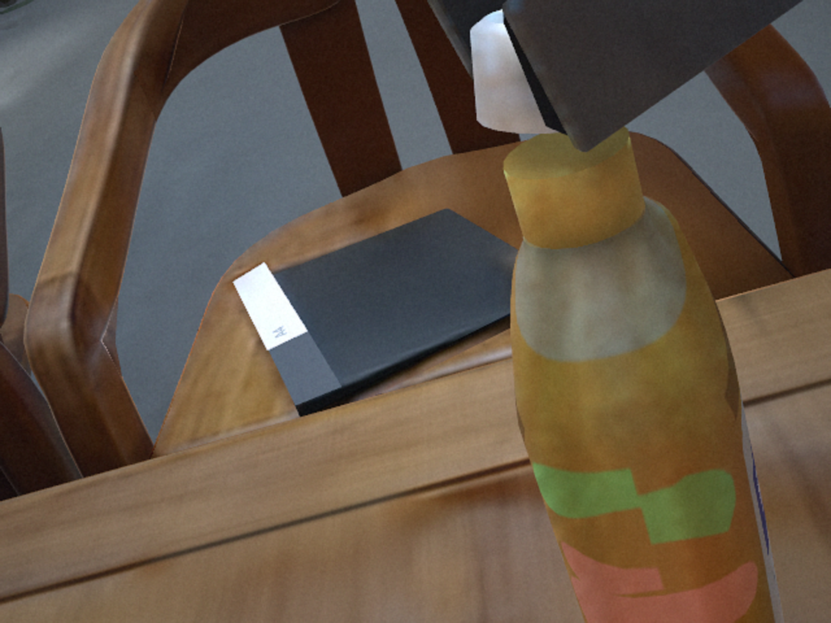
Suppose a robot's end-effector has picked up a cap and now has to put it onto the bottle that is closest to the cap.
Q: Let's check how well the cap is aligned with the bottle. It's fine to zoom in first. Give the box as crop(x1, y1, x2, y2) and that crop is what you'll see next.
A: crop(440, 0, 690, 250)
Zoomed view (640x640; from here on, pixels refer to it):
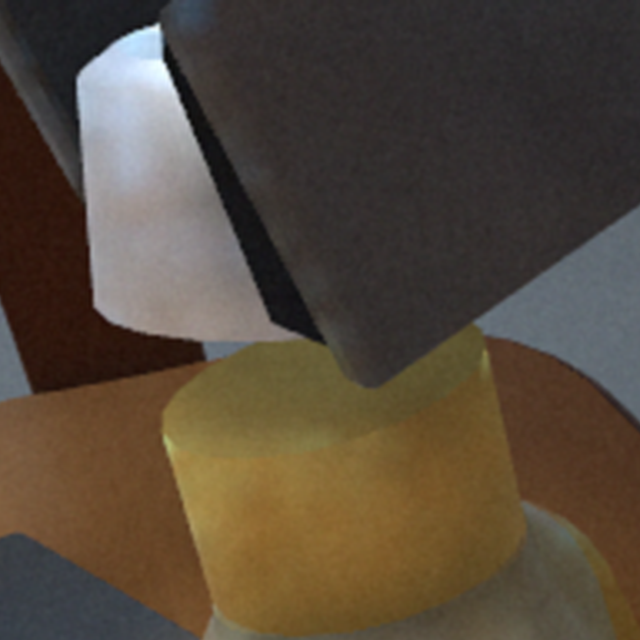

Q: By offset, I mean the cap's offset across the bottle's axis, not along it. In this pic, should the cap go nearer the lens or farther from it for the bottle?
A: Nearer

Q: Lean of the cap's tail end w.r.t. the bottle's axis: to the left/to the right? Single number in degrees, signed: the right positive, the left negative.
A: 12

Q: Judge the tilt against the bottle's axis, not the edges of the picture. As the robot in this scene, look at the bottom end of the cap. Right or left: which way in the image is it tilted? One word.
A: left

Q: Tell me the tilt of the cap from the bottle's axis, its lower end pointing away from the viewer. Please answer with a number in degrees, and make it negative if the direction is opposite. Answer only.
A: -5

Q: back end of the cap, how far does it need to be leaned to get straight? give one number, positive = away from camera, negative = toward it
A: -5°
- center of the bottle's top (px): [320, 380]
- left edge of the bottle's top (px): [159, 426]
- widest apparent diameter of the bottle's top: 339 px
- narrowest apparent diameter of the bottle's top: 125 px
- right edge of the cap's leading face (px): [502, 267]
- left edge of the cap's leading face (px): [93, 302]
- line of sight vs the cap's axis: 76°
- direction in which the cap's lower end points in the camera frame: [0.10, 0.90, 0.43]
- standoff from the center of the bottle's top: 5.9 mm
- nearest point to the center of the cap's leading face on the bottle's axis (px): [302, 309]
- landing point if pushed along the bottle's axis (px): [314, 354]
